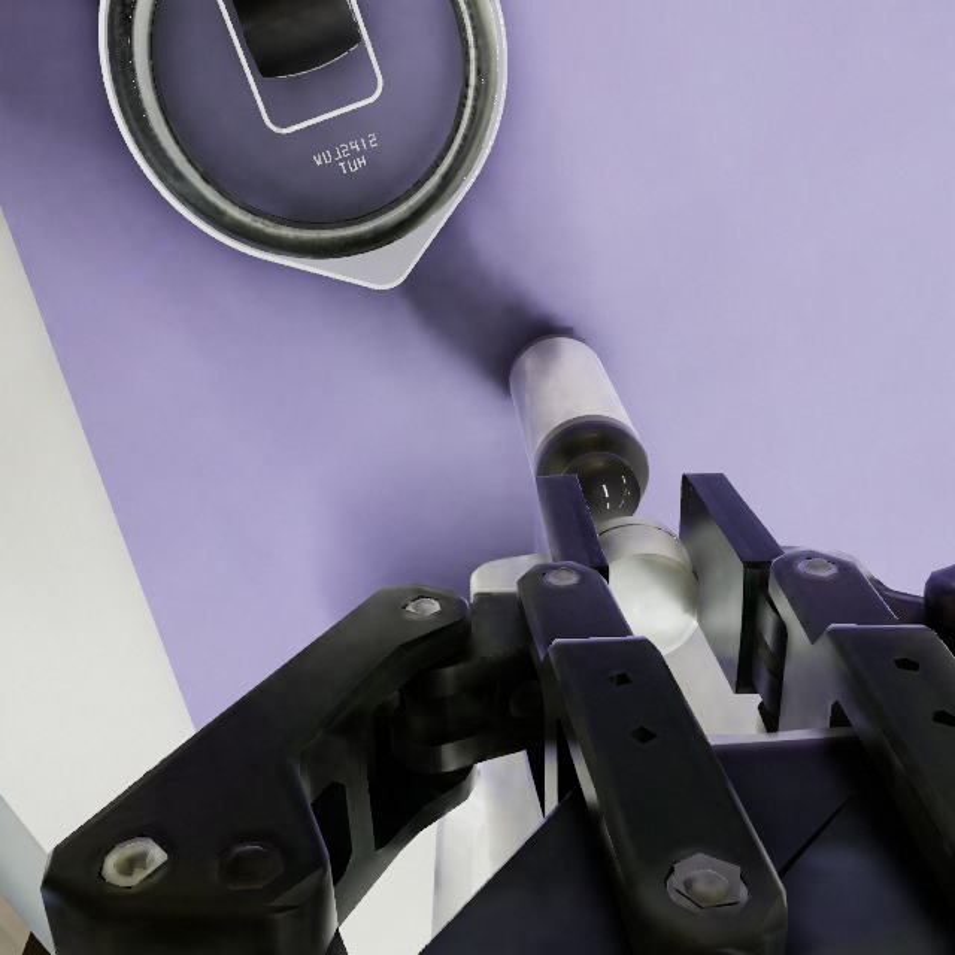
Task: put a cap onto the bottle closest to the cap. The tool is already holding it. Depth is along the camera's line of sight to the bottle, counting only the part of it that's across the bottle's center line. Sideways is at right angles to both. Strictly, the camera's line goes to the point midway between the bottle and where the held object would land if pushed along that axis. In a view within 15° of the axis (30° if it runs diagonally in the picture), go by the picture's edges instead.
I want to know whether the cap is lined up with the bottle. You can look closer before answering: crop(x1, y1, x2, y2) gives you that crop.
crop(470, 370, 720, 620)
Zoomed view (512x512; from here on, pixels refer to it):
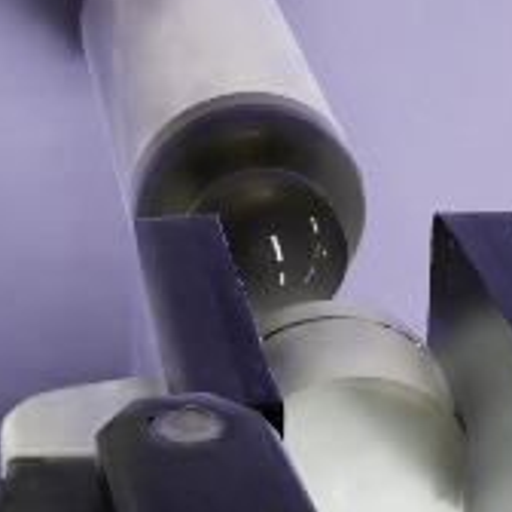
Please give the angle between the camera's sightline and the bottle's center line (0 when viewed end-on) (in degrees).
30 degrees
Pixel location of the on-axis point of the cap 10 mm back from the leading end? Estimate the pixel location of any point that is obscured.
(342, 469)
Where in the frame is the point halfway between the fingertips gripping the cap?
(319, 322)
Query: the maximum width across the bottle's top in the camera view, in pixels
167 px
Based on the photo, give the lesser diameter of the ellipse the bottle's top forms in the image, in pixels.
143 px
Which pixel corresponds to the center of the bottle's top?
(266, 263)
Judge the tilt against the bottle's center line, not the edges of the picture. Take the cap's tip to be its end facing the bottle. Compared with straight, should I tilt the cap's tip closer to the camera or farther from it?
Closer to the camera.
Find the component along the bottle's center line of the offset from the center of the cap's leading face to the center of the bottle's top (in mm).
24.2 mm
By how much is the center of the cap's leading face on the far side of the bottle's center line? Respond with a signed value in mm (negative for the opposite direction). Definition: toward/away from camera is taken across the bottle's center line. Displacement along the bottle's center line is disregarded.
1.7
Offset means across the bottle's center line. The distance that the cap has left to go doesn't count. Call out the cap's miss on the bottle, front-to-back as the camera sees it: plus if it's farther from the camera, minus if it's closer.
+1.7 mm
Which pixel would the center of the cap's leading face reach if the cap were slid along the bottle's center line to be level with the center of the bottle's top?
(271, 277)
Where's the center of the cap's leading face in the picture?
(320, 410)
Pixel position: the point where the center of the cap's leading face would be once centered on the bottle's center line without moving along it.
(314, 395)
